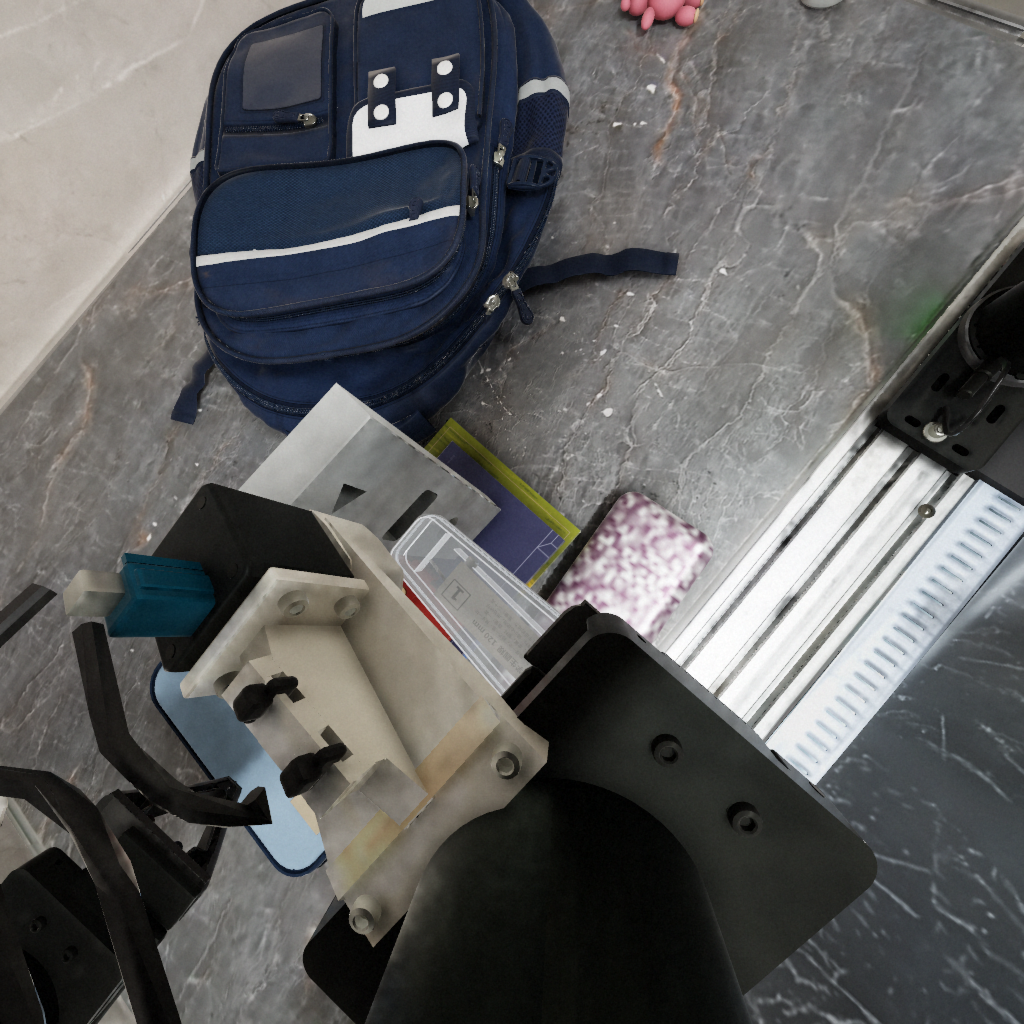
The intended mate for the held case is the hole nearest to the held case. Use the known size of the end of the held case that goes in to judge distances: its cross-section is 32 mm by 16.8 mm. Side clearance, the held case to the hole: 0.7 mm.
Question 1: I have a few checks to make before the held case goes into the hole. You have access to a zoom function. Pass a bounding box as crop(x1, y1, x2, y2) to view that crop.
crop(250, 410, 540, 700)
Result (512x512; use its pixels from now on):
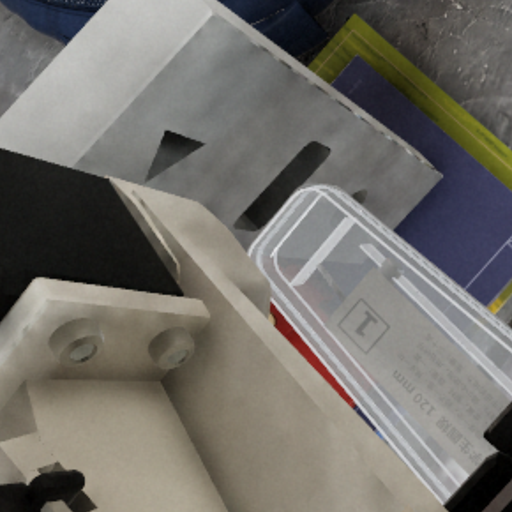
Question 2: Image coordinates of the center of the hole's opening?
[283, 187]
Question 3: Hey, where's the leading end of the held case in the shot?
[282, 217]
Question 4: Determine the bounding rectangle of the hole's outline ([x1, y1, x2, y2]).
[229, 138, 334, 232]
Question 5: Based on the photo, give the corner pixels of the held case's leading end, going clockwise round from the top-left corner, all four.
[299, 179], [325, 182], [267, 252], [237, 254]
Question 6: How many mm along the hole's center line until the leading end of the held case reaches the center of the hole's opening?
11 mm
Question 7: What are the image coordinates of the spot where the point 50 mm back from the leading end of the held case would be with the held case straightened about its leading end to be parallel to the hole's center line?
[413, 352]
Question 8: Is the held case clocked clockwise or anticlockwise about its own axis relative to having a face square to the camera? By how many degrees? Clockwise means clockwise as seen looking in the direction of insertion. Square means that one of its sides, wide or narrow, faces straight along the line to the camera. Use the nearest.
Anticlockwise, 19°
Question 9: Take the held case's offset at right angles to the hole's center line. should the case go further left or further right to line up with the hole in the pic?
further right
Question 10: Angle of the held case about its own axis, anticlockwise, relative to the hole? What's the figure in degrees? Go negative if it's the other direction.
7
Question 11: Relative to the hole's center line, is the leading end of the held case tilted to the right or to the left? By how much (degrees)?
Left, 1°
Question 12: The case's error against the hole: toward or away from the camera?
Toward
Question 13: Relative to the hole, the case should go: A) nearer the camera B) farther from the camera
B
